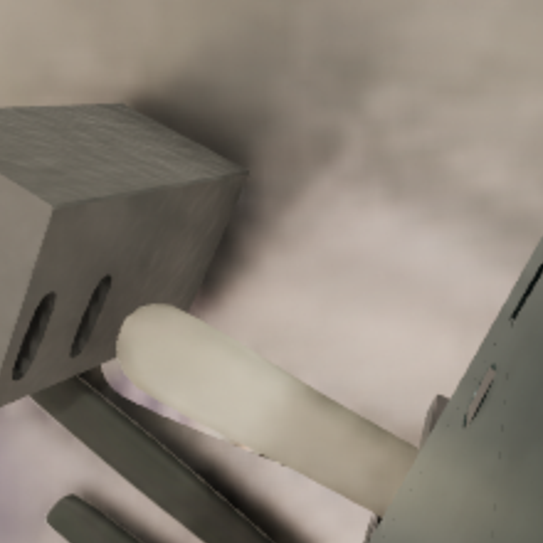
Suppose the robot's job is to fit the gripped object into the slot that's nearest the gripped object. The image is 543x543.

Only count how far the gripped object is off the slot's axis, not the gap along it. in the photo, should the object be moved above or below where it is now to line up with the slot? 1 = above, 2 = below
2

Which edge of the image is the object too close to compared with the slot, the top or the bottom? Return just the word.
top

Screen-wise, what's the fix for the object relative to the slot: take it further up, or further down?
Take it further down on the screen.

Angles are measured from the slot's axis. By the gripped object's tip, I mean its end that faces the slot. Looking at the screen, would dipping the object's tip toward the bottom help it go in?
No

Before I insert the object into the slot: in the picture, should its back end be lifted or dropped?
Dropped

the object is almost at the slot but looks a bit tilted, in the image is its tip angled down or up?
its tip is angled down.

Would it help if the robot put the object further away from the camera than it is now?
Yes
